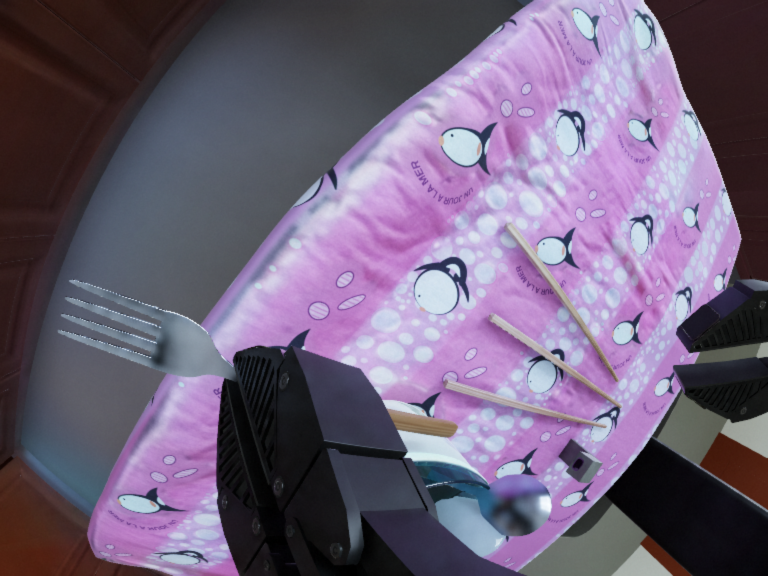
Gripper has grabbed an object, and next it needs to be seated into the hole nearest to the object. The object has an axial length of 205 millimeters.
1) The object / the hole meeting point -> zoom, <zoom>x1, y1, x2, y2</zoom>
<zoom>410, 280, 650, 520</zoom>
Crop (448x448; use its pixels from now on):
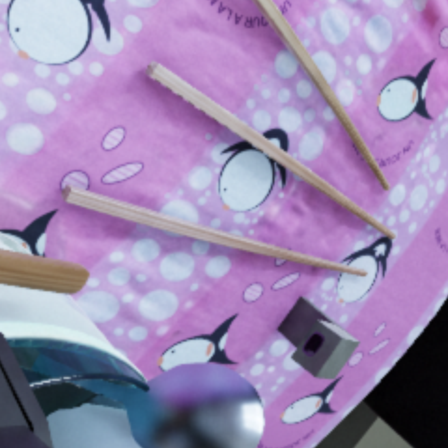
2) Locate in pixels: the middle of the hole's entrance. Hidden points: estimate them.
(313, 344)
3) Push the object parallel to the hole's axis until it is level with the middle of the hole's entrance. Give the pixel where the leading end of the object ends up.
(317, 343)
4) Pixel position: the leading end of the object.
(81, 280)
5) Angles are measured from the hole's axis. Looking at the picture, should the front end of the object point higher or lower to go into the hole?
lower
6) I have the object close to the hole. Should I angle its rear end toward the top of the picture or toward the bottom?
Top
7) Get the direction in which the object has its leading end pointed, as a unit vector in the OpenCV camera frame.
[0.75, 0.39, 0.54]
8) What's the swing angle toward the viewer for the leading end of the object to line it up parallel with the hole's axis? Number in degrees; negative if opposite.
+6
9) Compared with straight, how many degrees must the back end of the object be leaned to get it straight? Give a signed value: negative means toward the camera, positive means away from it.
+6°
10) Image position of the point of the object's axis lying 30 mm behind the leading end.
(18, 269)
